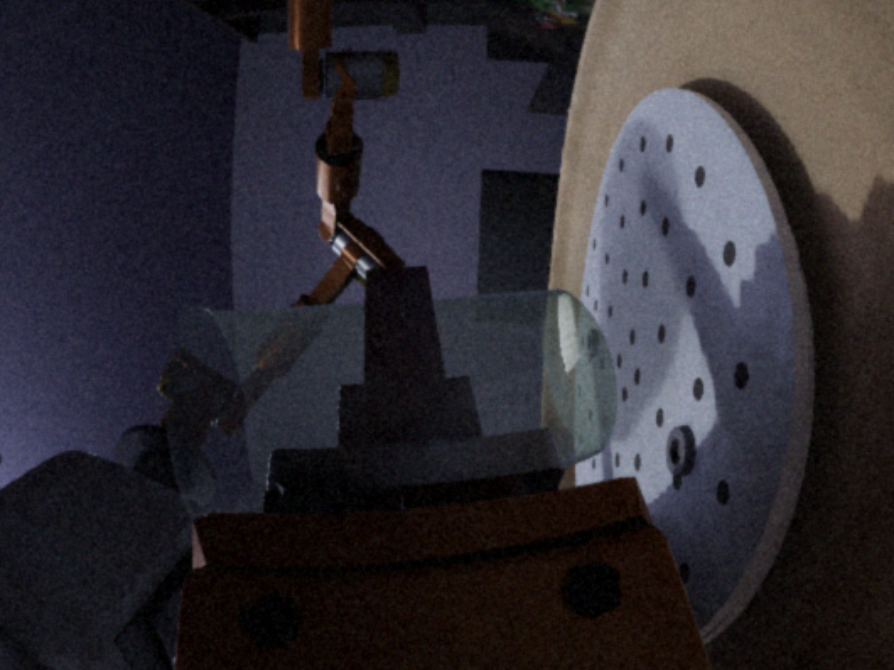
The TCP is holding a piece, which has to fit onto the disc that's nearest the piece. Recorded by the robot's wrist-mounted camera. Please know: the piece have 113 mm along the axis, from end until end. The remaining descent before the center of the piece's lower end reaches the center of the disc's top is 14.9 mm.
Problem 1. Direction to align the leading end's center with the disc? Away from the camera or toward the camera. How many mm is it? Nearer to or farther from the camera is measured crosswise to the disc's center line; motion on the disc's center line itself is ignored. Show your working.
Leading end at [575, 372], disc at [627, 369]
Gap along the axis ≈ 14.9 mm
Pushed straight on, it lands at [618, 373]
Its miss has a component of 8.5 px away from the camera
Scale that way ≈ 0.91 px/mm
Offset = 8.5 / 0.91 = 9.3 mm
So: toward, 9.3 mm
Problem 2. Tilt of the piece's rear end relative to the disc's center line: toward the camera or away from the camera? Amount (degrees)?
toward, 14 deg
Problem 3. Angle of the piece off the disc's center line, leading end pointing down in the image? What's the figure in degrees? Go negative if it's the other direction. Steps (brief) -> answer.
Leading end at [575, 372]
50 mm back along its center line: [424, 406]
If it were straight, that would be at [422, 364]
The difference has a component of 39.5 px down in the image
At about 3.17 px/mm, that's 39.5 / 3.17 = 12.5 mm
Its rear end leans asin(12.5 / 50) = 14° that way, so its leading end points up in the image
So: -14
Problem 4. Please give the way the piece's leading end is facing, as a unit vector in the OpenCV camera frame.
[0.97, -0.15, 0.21]
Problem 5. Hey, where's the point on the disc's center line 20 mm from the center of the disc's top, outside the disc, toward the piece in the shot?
[565, 368]
